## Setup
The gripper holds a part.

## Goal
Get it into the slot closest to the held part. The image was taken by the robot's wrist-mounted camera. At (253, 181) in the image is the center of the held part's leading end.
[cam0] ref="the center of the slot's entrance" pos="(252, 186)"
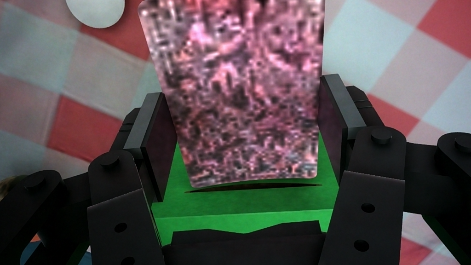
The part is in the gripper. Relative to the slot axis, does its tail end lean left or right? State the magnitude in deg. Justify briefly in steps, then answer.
Leading end at (253, 181)
50 mm back along its center line: (242, 92)
If it were straight, that would be at (247, 78)
The difference has a component of 5.8 px left
At about 2.64 px/mm, that's 5.8 / 2.64 = 2.2 mm
Its tail end leans asin(2.2 / 50) = 3° that way, so its leading end points right
Final answer: 3 deg left
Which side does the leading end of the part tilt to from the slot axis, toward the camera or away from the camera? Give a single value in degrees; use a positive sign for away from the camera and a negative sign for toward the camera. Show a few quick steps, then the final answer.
If it were straight, the part would be seen about 53° from end-on
It's seen about 40° from end-on
Its tail end leans 53 - 40 = 13° toward the camera, so its leading end points away from the camera
Final answer: 13
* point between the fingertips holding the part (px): (244, 109)
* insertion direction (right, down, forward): [0.07, 0.87, 0.49]
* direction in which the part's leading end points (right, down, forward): [0.12, 0.74, 0.66]
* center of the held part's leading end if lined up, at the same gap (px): (252, 181)
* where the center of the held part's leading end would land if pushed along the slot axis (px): (253, 186)
